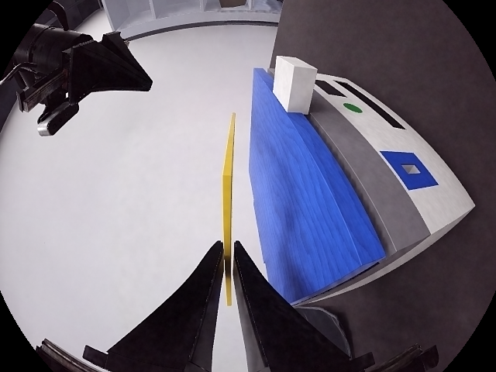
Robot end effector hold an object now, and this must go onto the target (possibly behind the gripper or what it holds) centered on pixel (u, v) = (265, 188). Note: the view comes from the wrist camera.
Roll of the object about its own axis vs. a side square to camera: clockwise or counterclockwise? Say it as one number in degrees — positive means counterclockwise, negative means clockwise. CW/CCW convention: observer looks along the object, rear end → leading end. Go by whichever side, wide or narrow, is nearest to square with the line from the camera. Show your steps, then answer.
Across its leading end, its midline runs from (231, 238) to (234, 127)
Square to the camera, that would run from (231, 256) to (234, 129)
So it's rolled about 33° clockwise
Answer: -33
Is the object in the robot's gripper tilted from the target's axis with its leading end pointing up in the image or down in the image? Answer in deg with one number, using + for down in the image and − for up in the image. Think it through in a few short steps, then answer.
Leading end at (232, 193)
10 mm back along its center line: (219, 192)
If it were straight, that would be at (219, 193)
The difference has a component of 1.2 px up in the image
At about 1.26 px/mm, that's 1.2 / 1.26 = 1.0 mm
Its rear end leans asin(1.0 / 10) = 6° that way, so its leading end points down in the image
Answer: 6
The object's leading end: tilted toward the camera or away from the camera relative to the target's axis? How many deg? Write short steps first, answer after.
If it were straight, the object would be seen about 89° from end-on
It's seen about 90° from end-on
Its rear end leans 90 - 89 = 1° away from the camera, so its leading end points toward the camera
Answer: Toward, 1°
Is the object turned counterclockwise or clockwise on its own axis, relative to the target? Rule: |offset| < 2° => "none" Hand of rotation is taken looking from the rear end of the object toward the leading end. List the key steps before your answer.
Across its leading end, its midline runs from (231, 238) to (234, 127)
Matched to the target, that would run from (231, 225) to (233, 136)
So it's rolled about 17° counterclockwise
Answer: Counterclockwise
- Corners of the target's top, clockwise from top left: (253, 67), (362, 266), (271, 311), (248, 175)
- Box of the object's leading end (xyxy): [231, 112, 235, 306]
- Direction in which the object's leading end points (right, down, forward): [1.00, 0.03, 0.08]
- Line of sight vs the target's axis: 79°
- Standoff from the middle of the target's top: 26.8 mm
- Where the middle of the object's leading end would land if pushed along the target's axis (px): (265, 190)
